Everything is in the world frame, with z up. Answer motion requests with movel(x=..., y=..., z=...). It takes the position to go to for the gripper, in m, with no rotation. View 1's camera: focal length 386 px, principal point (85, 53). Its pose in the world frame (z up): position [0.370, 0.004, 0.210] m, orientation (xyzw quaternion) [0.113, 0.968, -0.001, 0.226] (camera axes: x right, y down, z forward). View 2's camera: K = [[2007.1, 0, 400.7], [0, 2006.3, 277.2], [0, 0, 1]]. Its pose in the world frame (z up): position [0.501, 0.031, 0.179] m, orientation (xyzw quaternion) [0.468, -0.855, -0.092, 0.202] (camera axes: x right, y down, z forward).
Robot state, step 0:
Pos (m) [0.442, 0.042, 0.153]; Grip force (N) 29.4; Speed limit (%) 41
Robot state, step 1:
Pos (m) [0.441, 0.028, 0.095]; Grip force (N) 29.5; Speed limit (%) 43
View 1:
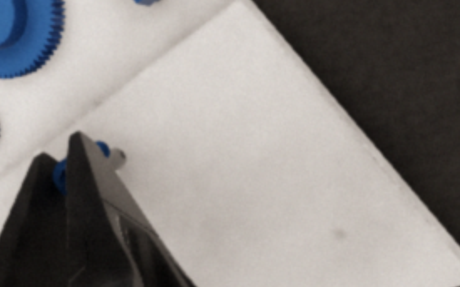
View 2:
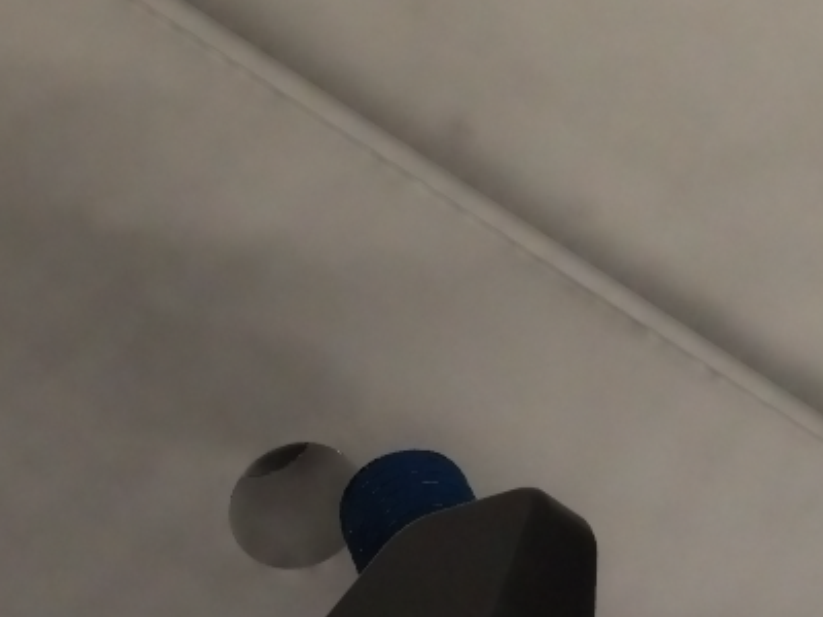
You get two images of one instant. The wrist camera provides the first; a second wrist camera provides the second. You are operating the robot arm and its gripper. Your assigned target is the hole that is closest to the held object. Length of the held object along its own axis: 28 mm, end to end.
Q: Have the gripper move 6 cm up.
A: movel(x=0.441, y=0.028, z=0.155)
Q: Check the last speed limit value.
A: 43%
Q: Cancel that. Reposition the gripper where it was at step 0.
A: movel(x=0.442, y=0.042, z=0.153)
